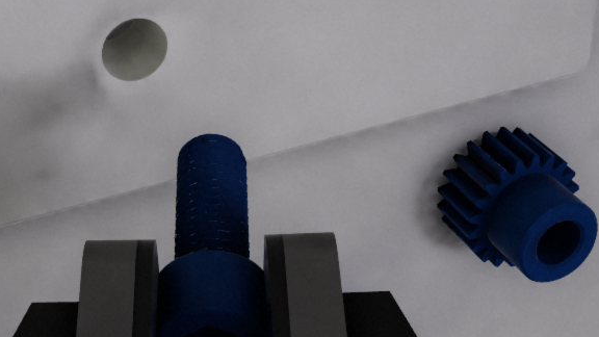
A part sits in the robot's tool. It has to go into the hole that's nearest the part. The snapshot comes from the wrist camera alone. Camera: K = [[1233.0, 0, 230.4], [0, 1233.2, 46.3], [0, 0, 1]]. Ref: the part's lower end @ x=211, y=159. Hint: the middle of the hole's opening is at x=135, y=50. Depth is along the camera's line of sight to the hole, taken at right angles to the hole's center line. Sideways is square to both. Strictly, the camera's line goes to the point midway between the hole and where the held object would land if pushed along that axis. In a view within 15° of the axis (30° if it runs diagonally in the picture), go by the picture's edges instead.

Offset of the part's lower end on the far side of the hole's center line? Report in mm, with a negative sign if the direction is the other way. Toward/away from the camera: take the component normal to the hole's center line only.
1.5
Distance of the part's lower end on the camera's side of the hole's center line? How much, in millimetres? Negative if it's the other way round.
-1.5
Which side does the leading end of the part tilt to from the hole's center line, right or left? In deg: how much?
right, 24°
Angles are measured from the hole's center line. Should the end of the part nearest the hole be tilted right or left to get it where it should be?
left
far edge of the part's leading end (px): x=228, y=182
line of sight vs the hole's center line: 31°
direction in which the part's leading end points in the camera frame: [-0.01, -0.60, 0.80]
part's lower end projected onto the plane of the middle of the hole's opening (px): x=137, y=61
